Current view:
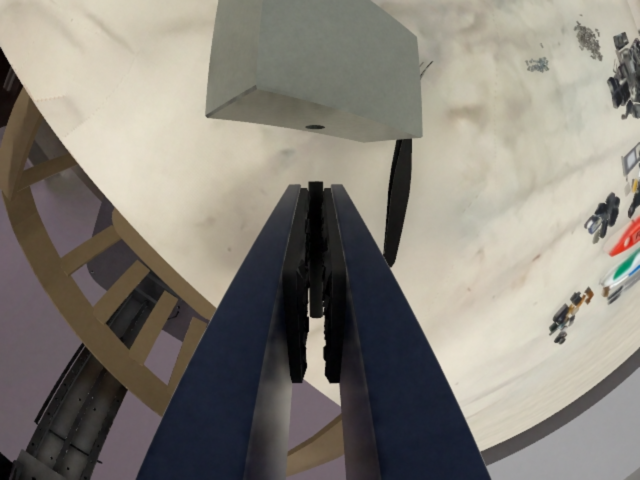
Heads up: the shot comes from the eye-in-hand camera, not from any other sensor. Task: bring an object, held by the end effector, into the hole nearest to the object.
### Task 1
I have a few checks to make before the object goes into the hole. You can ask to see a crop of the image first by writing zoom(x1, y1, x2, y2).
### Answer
zoom(190, 90, 380, 280)
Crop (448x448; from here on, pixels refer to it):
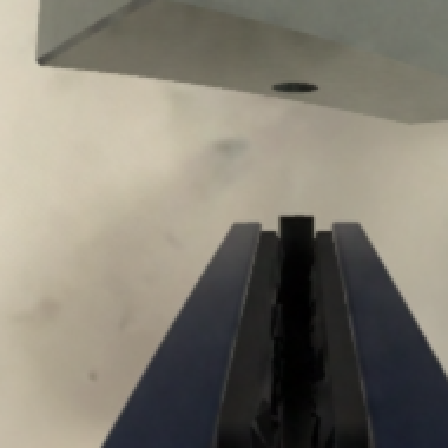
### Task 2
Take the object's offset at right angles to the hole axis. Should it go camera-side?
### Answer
Yes.
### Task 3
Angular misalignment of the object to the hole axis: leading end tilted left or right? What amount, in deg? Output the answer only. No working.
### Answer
1 degree left
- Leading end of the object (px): [296, 215]
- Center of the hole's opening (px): [294, 87]
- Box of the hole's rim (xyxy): [271, 82, 318, 92]
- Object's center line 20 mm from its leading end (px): [297, 363]
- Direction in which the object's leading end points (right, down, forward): [0.00, -0.98, -0.17]
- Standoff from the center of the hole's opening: 15.7 mm
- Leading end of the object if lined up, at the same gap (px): [293, 214]
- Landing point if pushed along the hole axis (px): [297, 100]
